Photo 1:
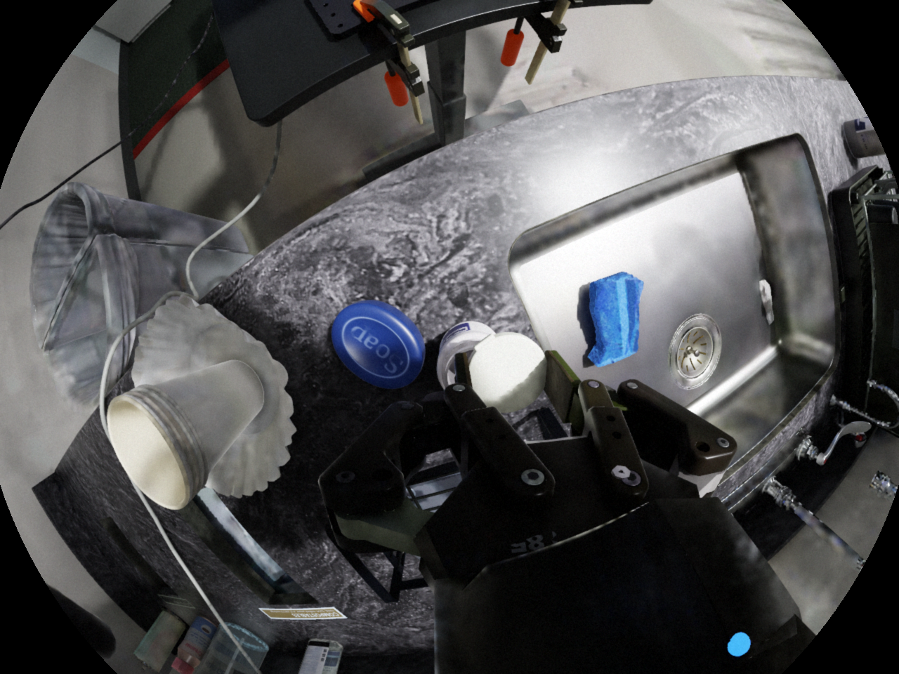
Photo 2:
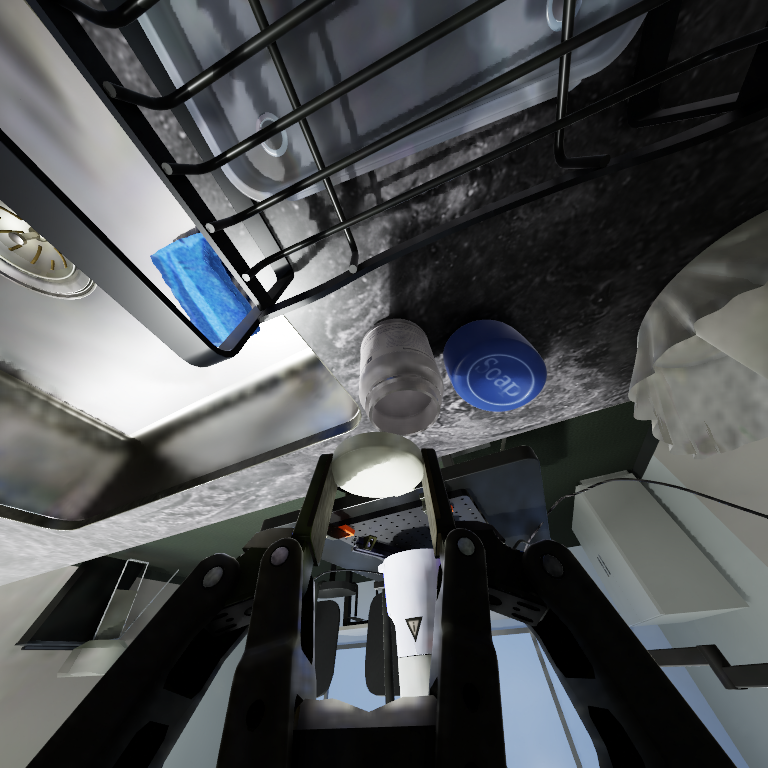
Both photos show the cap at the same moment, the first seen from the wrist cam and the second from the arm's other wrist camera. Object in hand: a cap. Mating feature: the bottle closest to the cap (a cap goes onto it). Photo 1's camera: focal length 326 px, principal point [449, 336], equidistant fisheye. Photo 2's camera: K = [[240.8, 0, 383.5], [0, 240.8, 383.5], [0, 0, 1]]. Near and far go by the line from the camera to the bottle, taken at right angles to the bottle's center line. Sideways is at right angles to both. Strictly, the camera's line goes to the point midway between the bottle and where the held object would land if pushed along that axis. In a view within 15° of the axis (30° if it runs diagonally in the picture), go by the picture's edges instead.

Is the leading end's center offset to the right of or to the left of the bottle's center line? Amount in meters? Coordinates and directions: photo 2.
0.015 m left
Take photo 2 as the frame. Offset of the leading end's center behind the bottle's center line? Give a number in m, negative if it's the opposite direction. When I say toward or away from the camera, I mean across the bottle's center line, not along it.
0.009
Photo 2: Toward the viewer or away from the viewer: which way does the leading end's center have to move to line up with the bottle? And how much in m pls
0.009 m toward
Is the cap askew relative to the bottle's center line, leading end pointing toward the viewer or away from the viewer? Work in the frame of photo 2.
Away
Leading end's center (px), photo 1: [506, 371]
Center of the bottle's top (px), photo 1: [475, 377]
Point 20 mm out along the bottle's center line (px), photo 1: [478, 389]
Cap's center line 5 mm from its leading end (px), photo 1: [507, 374]
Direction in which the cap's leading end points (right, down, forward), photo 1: [-0.03, -0.25, 0.97]
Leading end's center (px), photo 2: [377, 460]
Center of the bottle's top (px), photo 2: [404, 414]
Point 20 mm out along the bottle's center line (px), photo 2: [409, 447]
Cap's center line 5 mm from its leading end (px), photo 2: [377, 470]
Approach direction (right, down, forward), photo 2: [-0.04, -0.65, 0.76]
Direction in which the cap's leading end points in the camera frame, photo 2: [-0.01, -0.62, 0.78]
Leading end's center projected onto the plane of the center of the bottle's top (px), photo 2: [376, 428]
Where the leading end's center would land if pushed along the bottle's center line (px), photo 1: [500, 360]
